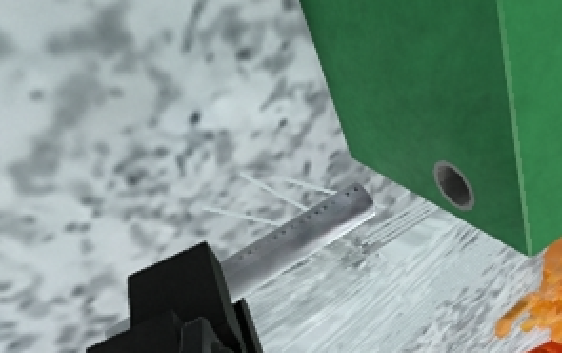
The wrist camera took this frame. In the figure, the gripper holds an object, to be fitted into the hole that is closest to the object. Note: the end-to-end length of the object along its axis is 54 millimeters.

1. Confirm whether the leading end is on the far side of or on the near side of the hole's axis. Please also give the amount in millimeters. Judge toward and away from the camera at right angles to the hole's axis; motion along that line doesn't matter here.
Far side, 6 mm

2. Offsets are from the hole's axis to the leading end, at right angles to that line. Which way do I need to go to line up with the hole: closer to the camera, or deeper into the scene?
Closer to the camera.

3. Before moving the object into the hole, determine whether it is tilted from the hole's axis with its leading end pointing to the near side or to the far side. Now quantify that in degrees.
0°

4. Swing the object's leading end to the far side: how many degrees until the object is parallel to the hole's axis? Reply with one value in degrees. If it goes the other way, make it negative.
0

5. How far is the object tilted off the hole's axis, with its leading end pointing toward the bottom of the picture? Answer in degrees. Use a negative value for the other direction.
-1
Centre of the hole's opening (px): (453, 185)
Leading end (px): (363, 198)
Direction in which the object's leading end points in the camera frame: [0.85, -0.49, 0.19]
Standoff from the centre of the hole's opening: 15 mm
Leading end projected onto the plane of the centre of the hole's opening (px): (422, 163)
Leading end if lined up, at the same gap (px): (391, 223)
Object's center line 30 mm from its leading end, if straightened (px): (234, 275)
